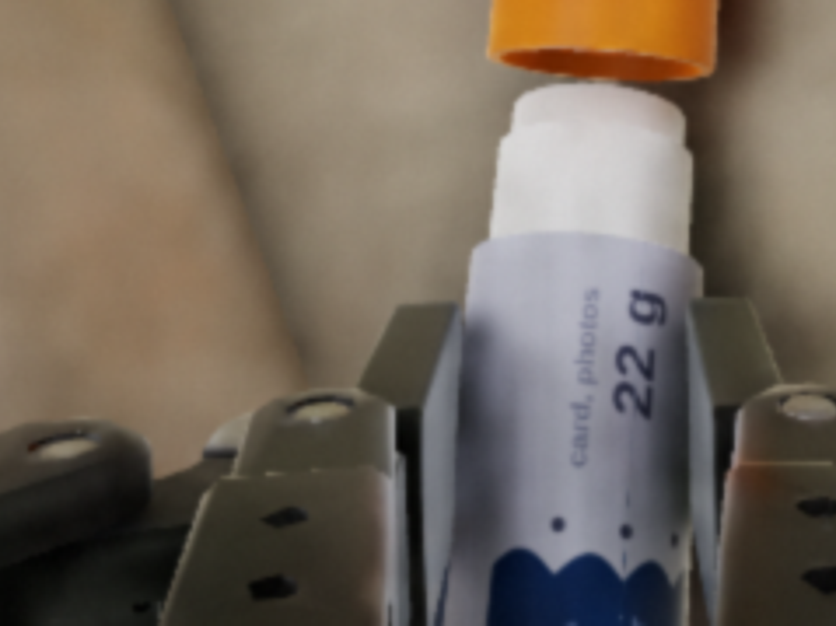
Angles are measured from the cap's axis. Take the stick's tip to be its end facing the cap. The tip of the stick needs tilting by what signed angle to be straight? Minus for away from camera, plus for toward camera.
+15°
